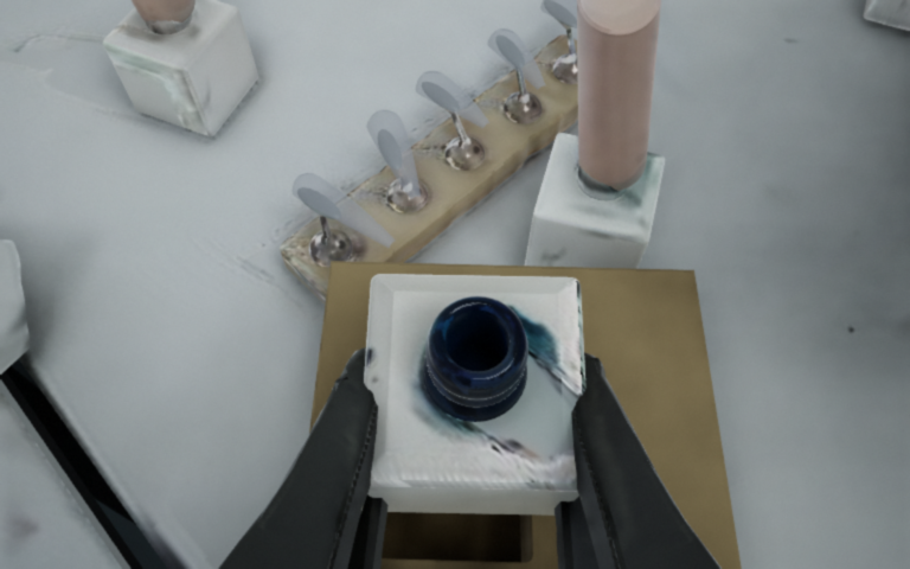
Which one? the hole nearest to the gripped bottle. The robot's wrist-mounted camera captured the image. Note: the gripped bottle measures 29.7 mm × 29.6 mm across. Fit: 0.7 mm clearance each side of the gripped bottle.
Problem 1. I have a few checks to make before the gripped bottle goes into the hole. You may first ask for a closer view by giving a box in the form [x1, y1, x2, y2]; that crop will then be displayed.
[150, 99, 620, 569]
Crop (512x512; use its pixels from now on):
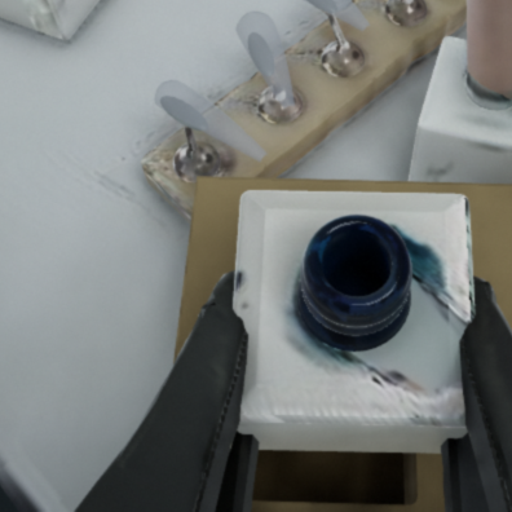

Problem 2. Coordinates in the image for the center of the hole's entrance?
(325, 409)

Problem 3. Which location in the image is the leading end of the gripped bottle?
(349, 351)

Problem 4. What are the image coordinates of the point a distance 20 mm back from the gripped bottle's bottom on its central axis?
(352, 315)

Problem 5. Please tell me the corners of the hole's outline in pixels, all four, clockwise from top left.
(242, 323), (413, 327), (417, 505), (228, 500)

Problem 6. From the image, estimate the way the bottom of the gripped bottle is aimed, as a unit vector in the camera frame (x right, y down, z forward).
[0.00, 0.40, 0.91]

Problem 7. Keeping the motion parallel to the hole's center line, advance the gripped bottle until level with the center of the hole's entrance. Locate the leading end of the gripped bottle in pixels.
(346, 394)

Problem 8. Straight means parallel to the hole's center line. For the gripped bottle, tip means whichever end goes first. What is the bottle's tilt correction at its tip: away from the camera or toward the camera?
The tip needs 6° toward the camera.

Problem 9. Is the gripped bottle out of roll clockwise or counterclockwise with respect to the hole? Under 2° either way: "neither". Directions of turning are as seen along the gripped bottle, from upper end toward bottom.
neither

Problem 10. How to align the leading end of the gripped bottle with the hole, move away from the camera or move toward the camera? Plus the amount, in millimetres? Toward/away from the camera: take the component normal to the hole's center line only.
2.8 mm toward

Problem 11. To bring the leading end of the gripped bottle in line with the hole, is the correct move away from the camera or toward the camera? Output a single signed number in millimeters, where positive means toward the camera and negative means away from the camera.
+2.8

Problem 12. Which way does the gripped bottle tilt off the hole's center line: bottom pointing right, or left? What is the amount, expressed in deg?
0°
